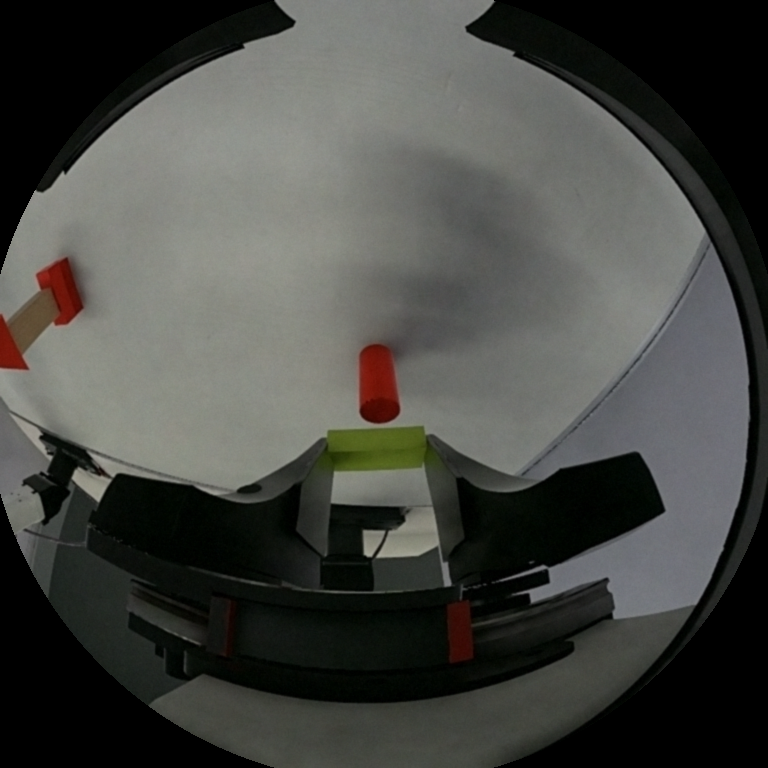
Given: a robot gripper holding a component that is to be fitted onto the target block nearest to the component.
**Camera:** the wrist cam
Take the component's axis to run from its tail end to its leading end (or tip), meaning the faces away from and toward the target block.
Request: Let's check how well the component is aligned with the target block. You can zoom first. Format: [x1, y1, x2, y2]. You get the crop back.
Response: [280, 350, 420, 490]
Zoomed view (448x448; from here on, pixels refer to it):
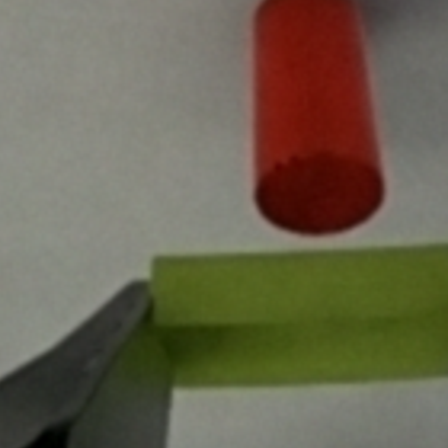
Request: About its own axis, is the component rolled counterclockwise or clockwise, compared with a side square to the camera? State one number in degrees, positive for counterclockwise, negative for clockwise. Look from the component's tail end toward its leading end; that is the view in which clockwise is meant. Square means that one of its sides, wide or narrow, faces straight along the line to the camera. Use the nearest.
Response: 1
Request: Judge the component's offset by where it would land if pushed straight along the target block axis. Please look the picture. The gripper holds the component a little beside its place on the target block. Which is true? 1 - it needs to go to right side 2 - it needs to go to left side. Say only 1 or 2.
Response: 1
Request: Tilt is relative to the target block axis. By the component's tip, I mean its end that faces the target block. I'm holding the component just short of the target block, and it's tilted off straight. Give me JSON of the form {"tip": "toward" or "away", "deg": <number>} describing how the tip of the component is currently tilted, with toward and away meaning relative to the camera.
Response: {"tip": "toward", "deg": 4}
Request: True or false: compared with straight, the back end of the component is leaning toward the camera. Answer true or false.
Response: false
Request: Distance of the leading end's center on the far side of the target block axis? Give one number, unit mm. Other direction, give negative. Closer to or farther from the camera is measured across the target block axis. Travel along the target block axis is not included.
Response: 2
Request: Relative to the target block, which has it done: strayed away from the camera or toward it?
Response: away
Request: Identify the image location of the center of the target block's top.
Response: (320, 198)
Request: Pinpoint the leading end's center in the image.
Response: (308, 288)
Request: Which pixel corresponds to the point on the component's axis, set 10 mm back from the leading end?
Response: (310, 340)
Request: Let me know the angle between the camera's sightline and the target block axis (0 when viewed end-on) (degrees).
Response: 51 degrees
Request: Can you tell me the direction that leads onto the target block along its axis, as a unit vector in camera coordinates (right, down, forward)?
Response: [-0.07, -0.70, 0.71]
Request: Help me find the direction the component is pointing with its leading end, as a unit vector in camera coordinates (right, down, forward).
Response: [-0.05, -0.75, 0.66]
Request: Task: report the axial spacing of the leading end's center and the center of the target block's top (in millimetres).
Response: 19 mm
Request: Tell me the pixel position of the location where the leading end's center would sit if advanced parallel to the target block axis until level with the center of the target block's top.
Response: (303, 205)
